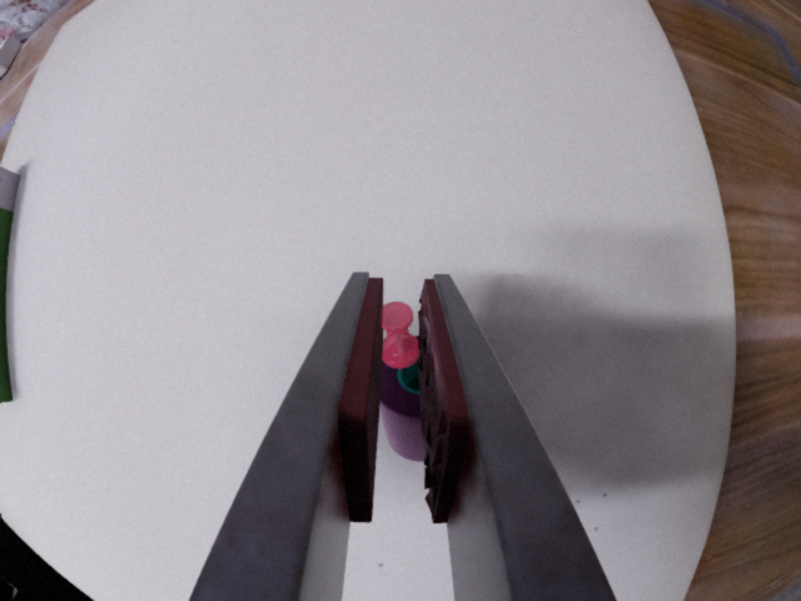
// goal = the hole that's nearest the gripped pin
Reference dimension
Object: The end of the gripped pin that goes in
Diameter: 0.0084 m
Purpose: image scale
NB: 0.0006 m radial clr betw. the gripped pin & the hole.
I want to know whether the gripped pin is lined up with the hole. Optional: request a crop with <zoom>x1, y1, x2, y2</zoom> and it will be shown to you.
<zoom>340, 290, 470, 420</zoom>
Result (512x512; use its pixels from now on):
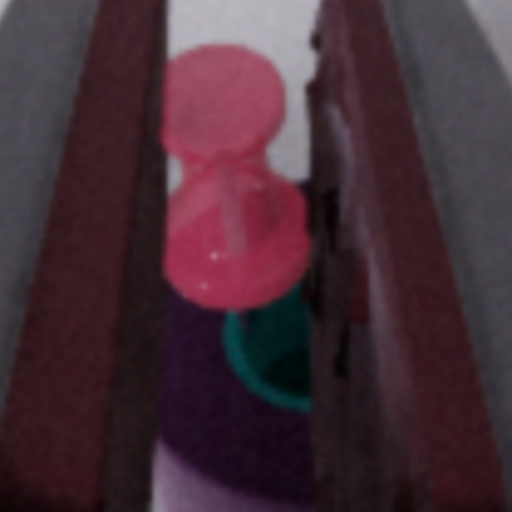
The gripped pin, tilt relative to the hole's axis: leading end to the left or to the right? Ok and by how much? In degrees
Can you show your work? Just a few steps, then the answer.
Leading end at (249, 339)
20 mm back along its center line: (221, 139)
If it were straight, that would be at (229, 138)
The difference has a component of 7.8 px to the left
At about 19.55 px/mm, that's 7.8 / 19.55 = 0.4 mm
Its back end leans asin(0.4 / 20) = 1° that way, so its leading end points to the right
So: Right, 1°
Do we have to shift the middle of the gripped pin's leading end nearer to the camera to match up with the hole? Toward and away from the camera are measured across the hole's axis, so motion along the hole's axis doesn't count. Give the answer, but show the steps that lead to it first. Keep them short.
Leading end at (249, 339), hole at (313, 331)
Gap along the axis ≈ 1.3 mm
Pushed straight in, it lands at (250, 349)
Its miss has a component of 14.2 px nearer to the camera
Scale that way ≈ 13.62 px/mm
Offset = 14.2 / 13.62 = 1.0 mm
So: No
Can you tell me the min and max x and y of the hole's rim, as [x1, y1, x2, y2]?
[238, 268, 388, 397]
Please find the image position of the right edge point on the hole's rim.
(388, 325)
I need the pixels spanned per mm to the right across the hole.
15.7
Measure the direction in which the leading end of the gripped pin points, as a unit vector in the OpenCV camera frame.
[0.08, 0.67, 0.73]
